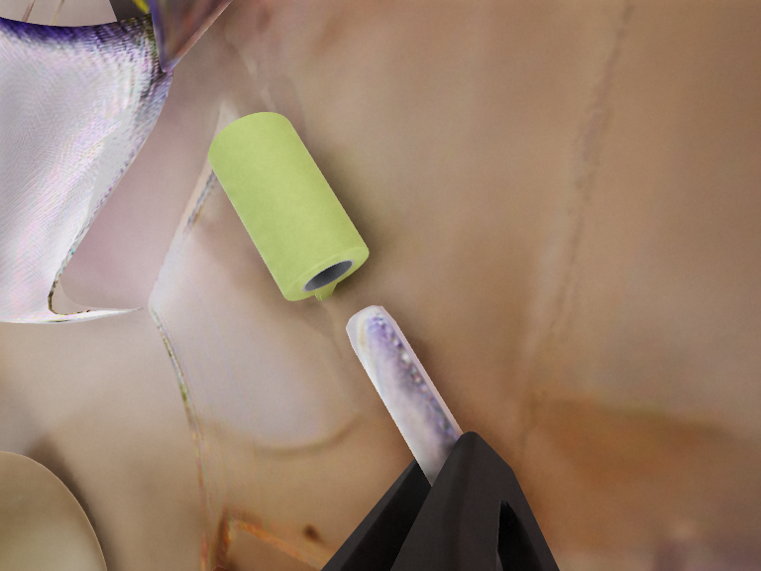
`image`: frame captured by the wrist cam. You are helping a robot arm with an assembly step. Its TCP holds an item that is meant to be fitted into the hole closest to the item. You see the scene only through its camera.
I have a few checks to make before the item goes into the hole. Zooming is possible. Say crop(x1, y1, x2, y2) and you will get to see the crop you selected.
crop(230, 170, 550, 490)
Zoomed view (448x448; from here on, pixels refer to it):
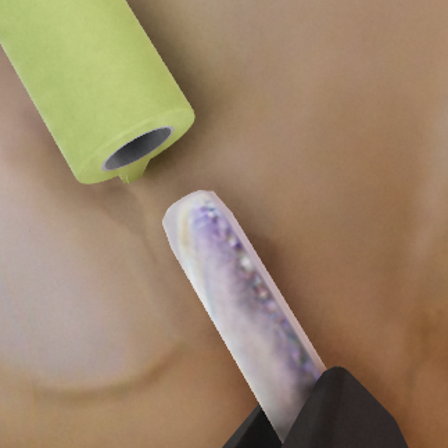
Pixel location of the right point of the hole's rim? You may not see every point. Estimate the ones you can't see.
(170, 129)
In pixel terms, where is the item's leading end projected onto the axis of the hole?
(174, 210)
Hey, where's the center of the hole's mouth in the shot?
(138, 148)
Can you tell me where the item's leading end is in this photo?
(184, 201)
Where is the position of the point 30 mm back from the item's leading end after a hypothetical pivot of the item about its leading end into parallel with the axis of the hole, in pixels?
(280, 361)
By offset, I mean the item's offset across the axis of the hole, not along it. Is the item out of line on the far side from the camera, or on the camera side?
On the camera side, 3 mm.
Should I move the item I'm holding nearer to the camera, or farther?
I should move it farther.
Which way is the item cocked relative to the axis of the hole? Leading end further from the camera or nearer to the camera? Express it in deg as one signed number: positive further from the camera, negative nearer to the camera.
+3.9
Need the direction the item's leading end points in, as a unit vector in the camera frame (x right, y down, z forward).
[-0.51, -0.83, 0.24]
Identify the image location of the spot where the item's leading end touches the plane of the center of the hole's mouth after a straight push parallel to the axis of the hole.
(147, 138)
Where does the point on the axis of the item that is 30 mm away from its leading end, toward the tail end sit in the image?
(280, 364)
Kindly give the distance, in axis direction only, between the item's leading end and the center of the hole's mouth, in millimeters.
13 mm
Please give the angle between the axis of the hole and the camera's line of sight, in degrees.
75.4°
